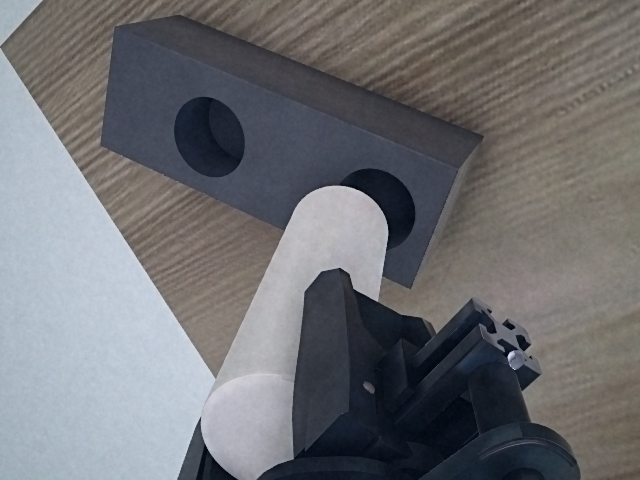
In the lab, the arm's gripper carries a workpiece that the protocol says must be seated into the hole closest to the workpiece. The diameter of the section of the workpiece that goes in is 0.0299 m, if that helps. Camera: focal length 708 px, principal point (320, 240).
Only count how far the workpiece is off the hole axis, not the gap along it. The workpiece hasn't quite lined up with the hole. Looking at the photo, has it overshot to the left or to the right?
It has overshot to the right.

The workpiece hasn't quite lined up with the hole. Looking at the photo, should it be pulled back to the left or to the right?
It should be pulled back to the left.

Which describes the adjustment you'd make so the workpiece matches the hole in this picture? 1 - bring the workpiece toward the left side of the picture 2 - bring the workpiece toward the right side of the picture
1

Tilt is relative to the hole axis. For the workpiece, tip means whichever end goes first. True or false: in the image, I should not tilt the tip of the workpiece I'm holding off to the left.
True

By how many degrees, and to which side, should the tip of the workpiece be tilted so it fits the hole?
13.6° to the right

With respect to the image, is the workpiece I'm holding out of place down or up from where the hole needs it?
up

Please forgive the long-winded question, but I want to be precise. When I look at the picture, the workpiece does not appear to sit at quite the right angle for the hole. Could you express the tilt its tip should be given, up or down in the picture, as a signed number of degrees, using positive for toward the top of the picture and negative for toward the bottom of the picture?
-3.5°
